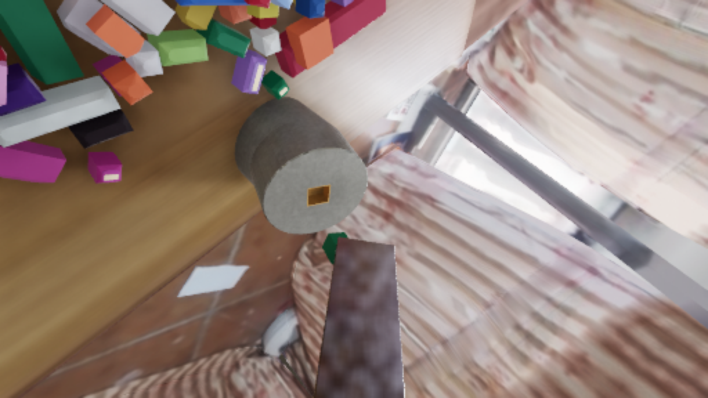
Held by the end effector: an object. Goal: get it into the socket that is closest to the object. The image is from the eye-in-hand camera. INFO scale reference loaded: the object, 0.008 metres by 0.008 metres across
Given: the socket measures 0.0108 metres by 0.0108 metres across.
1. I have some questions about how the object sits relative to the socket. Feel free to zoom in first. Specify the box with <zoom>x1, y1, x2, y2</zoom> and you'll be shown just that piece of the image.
<zoom>230, 140, 370, 280</zoom>
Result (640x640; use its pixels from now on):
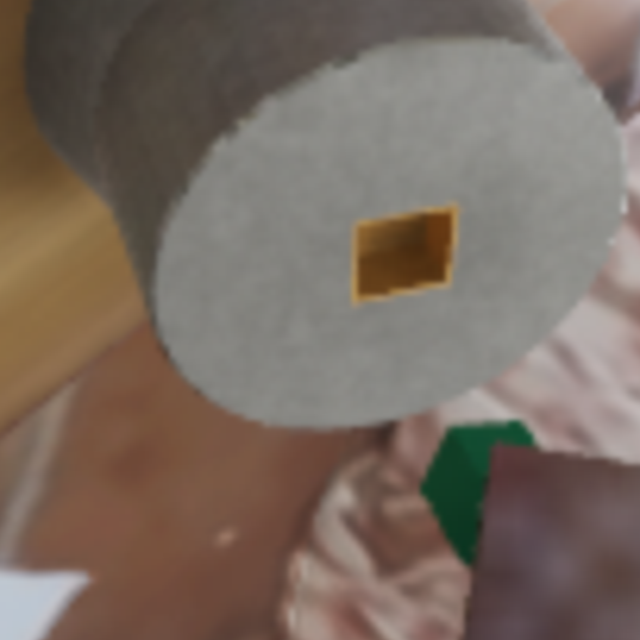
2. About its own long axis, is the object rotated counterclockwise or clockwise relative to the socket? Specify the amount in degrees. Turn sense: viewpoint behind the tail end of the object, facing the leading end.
Hard to tell from this view: somewhere between 38.0 degrees clockwise and 8.0 degrees clockwise. A closer look or another angle would help.
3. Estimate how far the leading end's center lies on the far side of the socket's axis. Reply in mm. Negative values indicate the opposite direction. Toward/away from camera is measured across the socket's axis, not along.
-6
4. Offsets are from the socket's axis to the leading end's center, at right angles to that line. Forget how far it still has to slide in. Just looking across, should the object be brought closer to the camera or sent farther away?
farther away
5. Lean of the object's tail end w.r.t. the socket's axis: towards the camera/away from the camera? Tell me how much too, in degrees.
Can't tell exactly from this view: probably between 19.0 degrees towards and 9.0 degrees away. I'd look again from closer, or from another side.
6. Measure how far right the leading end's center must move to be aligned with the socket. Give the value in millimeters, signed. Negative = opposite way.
3
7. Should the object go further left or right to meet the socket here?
right
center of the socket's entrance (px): [404, 254]
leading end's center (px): [471, 454]
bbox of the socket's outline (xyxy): [355, 207, 454, 300]
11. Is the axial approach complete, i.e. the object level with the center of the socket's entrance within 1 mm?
no
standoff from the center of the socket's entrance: 32 mm
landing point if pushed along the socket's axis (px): [356, 231]
